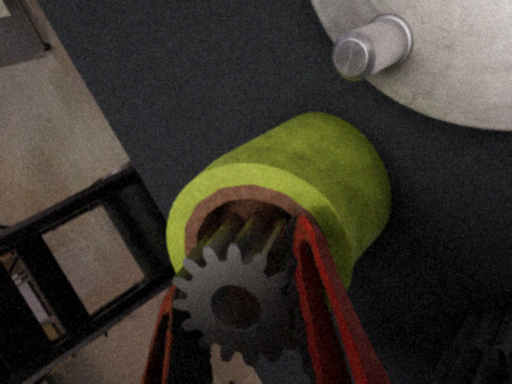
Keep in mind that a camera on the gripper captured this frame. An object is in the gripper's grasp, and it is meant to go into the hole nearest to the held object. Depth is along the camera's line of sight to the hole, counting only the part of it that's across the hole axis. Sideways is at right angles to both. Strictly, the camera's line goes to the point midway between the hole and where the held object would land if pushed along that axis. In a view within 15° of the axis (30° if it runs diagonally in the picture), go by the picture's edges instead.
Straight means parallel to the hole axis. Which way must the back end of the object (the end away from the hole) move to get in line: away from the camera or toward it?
Away from the camera
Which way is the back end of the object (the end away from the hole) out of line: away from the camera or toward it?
Toward it
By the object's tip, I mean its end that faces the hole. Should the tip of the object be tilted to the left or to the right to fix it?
The tip should be tilted to the left.
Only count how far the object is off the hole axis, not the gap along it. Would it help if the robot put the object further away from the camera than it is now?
No
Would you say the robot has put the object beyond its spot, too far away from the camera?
Yes
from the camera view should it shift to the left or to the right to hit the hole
to the left
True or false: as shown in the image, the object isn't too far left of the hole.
True
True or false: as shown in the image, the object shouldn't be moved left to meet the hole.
False
